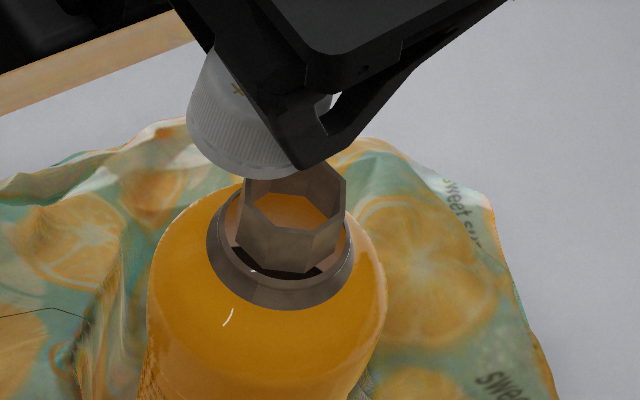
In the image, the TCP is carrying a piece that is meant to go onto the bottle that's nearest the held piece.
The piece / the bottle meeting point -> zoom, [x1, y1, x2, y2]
[90, 0, 460, 370]
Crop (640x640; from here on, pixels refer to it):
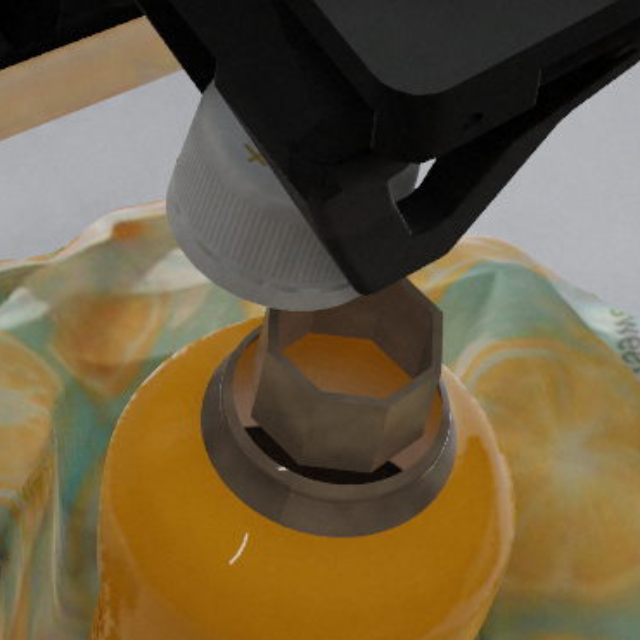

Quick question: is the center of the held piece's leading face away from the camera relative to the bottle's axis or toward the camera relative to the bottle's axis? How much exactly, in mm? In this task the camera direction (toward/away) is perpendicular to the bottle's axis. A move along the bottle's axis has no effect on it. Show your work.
Lower end at (279,222), bottle at (356,331)
Gap along the axis ≈ 16.0 mm
Pushed straight on, it lands at (262,292)
Its miss has a component of 14.8 px away from the camera
Scale that way ≈ 5.86 px/mm
Offset = 14.8 / 5.86 = 2.5 mm
=> Away, 2.5 mm

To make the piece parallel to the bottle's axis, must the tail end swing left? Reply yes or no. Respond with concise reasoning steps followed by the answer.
Lower end at (279,222)
10 mm back along its center line: (296,173)
If it were straight, that would be at (289,177)
The difference has a component of 5.7 px right
At about 7.59 px/mm, that's 5.7 / 7.59 = 0.8 mm
Its tail end leans asin(0.8 / 10) = 5° that way, so its lower end points left
=> Yes

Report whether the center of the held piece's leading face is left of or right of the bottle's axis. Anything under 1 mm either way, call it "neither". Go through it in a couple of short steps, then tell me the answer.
Lower end at (279,222), bottle at (356,331)
Gap along the axis ≈ 16.0 mm
Pushed straight on, it lands at (262,292)
Its miss has a component of 100.2 px left
Scale that way ≈ 7.32 px/mm
Offset = 100.2 / 7.32 = 13.7 mm
=> Left

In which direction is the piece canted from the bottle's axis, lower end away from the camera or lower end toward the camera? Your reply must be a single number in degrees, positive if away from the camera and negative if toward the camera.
-6

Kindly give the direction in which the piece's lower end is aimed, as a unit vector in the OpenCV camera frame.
[-0.25, 0.63, 0.74]
